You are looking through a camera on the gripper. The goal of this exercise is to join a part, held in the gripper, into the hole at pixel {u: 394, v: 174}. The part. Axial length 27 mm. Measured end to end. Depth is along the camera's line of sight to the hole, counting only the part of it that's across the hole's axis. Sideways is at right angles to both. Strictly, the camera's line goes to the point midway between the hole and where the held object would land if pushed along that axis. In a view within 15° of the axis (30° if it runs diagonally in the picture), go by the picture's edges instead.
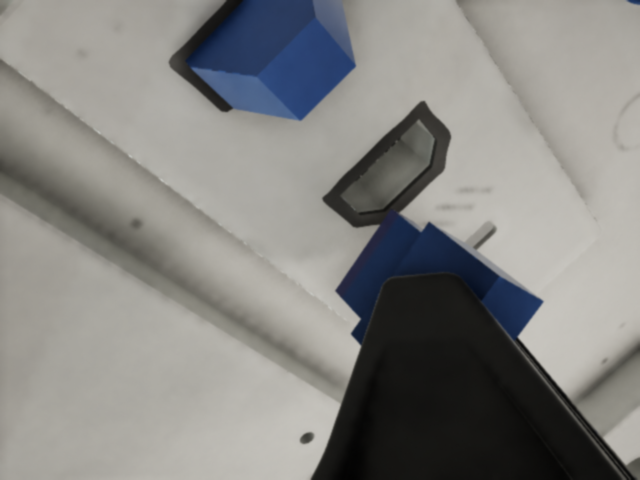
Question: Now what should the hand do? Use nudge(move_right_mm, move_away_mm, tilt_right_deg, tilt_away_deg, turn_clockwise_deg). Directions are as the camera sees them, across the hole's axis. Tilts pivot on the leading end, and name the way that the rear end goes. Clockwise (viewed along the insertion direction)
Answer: nudge(11.6, -3.7, -6, 0, 0)
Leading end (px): (378, 258)
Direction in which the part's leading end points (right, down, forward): [-0.46, -0.46, 0.75]
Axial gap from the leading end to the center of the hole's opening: 8.7 mm
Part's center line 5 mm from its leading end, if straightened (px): (392, 275)
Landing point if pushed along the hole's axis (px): (355, 230)
